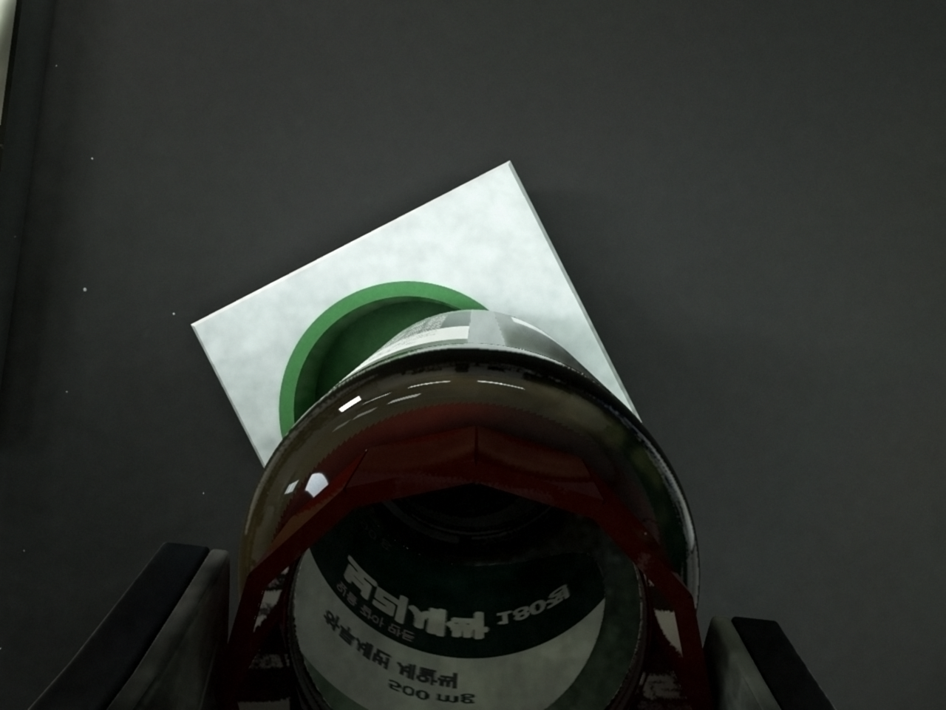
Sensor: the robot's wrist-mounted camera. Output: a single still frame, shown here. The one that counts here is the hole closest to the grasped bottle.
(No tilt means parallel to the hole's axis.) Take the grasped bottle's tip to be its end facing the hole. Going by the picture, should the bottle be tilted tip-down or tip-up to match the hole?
tip-down
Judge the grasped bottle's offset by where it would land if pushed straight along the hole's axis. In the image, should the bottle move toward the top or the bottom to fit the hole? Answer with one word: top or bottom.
top
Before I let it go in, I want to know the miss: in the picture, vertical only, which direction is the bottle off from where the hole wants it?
Down
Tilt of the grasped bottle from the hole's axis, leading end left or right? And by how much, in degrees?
Left, 1 deg
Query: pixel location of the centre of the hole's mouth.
(407, 410)
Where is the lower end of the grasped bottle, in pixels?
(473, 429)
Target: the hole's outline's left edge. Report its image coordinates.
(293, 410)
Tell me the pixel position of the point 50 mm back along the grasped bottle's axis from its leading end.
(471, 491)
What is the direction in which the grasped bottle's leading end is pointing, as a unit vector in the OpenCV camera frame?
[0.01, -0.13, 0.99]
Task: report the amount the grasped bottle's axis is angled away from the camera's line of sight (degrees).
14 deg
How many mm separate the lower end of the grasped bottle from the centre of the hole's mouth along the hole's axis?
Unclear from nearly end-on: probably 7 to 28 mm. A look from the side would help.
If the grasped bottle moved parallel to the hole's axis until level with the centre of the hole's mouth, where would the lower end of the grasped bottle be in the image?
(474, 422)
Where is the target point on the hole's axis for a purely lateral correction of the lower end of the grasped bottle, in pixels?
(400, 416)
